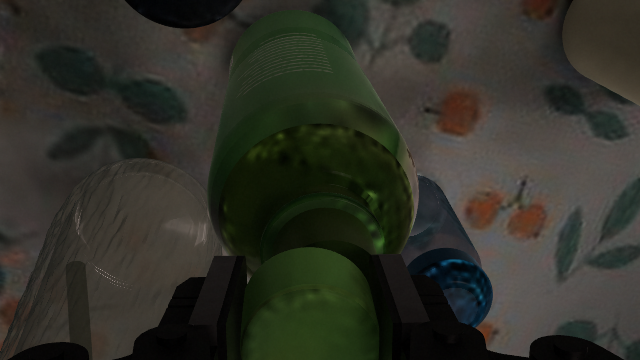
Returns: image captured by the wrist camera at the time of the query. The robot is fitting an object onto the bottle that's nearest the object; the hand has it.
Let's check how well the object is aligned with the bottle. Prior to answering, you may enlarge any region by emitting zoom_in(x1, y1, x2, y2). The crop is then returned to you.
zoom_in(190, 80, 470, 360)
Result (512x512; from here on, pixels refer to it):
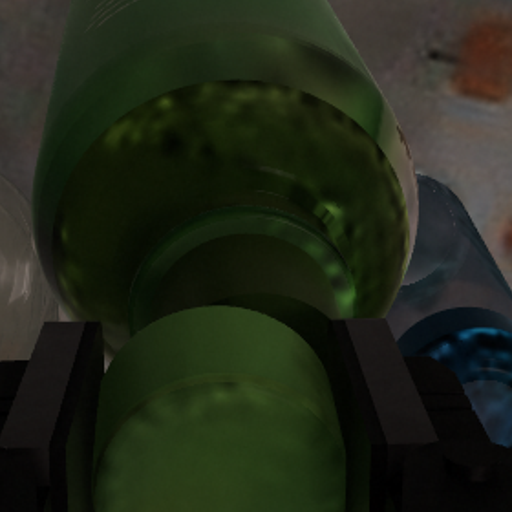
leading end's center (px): [214, 412]
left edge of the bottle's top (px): [152, 397]
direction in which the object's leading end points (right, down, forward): [-0.06, -0.34, 0.94]
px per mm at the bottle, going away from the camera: 6.7
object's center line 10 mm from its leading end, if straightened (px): [220, 460]
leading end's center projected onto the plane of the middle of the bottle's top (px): [212, 387]
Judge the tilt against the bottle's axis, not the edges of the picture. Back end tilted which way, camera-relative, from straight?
Toward the camera.
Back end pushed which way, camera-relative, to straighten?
Away from the camera.
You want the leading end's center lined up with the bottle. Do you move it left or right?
right
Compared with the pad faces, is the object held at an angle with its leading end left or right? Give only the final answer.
left
